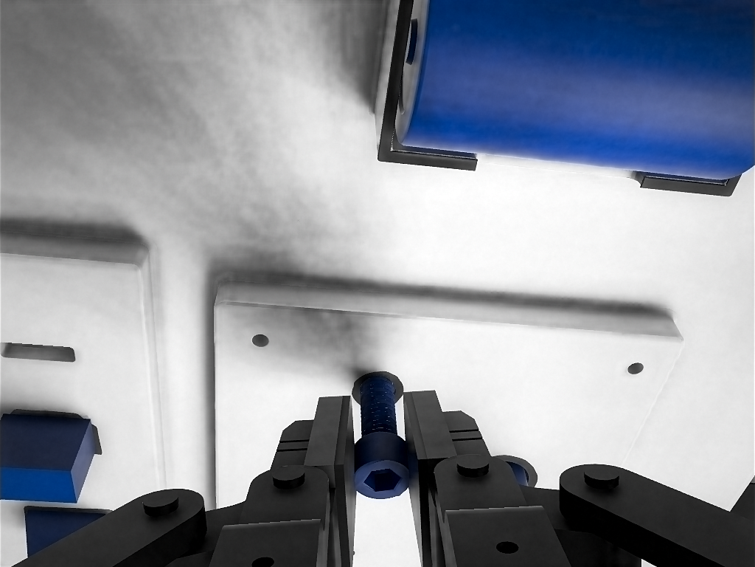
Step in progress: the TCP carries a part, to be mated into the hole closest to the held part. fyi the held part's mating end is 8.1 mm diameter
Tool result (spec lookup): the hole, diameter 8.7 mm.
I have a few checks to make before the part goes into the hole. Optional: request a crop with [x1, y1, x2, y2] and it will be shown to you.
[300, 330, 470, 500]
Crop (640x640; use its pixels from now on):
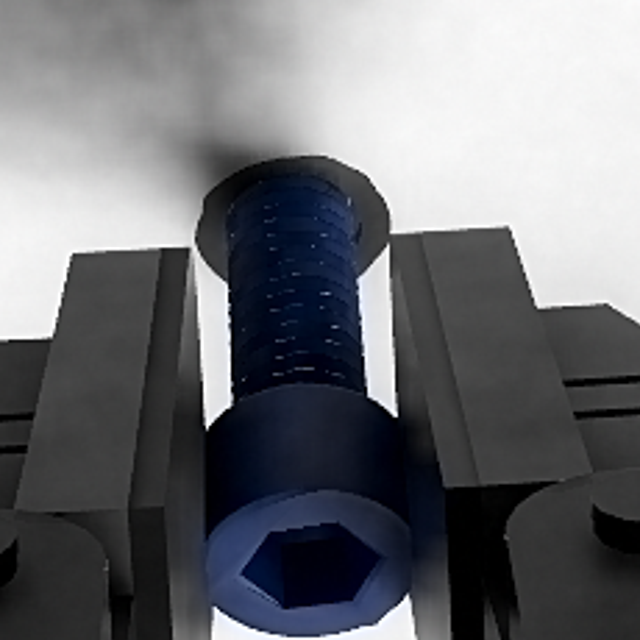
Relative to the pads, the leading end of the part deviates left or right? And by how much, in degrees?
0°
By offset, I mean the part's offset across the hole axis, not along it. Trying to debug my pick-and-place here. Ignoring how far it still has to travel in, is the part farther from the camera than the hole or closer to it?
Closer
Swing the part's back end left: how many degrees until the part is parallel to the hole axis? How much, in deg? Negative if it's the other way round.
1
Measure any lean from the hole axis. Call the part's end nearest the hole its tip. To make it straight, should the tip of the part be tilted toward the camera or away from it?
The tip should be tilted 2° toward the camera.
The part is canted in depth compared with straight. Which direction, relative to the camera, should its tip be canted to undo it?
Toward the camera
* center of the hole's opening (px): (293, 228)
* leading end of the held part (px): (288, 216)
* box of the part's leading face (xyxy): [225, 168, 352, 262]
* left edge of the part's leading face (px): (225, 219)
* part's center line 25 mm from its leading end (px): (307, 519)
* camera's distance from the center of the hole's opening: 17.7 cm
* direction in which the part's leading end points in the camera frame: [-0.04, -0.57, 0.82]
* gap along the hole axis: 0.5 mm
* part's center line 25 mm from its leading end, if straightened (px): (302, 531)
